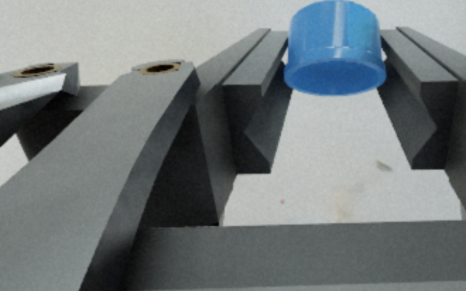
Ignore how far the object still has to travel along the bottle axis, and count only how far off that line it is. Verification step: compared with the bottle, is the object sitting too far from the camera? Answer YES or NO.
YES
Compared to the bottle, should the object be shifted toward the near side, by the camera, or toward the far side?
Toward the near side, 6.1 mm.
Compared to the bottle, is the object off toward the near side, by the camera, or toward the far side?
Toward the far side, 6.1 mm.
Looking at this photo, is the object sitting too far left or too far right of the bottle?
It's sitting too far right.
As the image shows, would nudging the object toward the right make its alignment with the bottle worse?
Yes
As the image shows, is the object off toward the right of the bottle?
Yes
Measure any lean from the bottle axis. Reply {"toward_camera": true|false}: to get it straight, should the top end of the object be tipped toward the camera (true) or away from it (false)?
{"toward_camera": true}
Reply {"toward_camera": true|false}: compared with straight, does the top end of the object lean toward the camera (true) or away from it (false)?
{"toward_camera": false}
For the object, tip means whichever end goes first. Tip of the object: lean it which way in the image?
Right
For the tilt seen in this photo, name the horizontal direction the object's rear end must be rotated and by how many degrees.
Left, 3°
